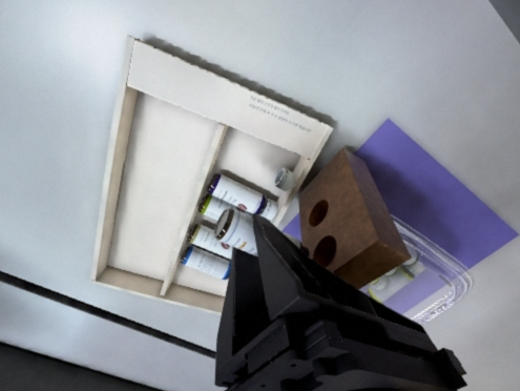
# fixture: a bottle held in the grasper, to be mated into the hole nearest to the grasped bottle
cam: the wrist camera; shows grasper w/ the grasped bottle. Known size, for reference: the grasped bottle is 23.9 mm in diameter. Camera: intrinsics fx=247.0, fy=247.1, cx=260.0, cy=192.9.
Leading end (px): (301, 257)
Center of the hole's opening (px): (324, 251)
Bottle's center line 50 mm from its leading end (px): (246, 233)
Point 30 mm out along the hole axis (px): (292, 236)
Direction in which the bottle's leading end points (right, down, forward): [0.83, 0.43, 0.34]
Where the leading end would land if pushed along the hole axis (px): (316, 264)
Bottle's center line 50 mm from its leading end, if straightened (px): (245, 231)
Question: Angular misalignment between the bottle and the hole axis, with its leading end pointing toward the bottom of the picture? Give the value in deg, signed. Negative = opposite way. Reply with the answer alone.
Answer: -1
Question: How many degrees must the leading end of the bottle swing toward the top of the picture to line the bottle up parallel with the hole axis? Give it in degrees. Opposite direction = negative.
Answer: -1
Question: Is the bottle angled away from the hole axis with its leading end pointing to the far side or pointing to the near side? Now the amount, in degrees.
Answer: Far side, 5°
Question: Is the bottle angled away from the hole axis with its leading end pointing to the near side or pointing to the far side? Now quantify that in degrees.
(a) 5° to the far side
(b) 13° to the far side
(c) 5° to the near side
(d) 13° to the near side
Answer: a
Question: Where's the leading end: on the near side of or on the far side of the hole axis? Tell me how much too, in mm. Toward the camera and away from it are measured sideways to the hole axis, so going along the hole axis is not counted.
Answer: Far side, 3.1 mm
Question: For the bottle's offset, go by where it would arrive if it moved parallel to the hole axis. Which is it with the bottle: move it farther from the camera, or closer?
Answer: Move it closer to the camera, 3.1 mm.
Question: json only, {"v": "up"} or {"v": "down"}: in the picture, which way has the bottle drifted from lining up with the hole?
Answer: {"v": "down"}
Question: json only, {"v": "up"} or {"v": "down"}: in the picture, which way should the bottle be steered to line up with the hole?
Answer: {"v": "up"}
